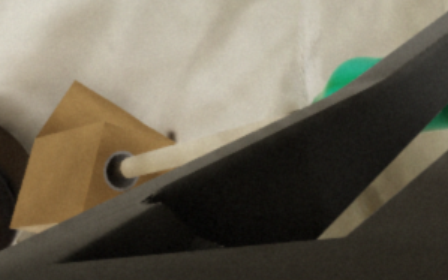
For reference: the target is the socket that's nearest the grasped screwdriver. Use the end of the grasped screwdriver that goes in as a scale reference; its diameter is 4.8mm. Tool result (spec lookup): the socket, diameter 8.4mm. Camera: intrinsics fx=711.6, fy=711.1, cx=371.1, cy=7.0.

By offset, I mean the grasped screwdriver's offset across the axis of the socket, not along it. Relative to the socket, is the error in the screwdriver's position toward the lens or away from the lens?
Toward the lens
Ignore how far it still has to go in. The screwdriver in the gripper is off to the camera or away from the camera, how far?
To the camera, 3 mm.
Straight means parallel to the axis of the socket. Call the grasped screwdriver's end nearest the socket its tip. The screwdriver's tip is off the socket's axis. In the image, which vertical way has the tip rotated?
Down
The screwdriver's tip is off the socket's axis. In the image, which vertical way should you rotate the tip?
Up
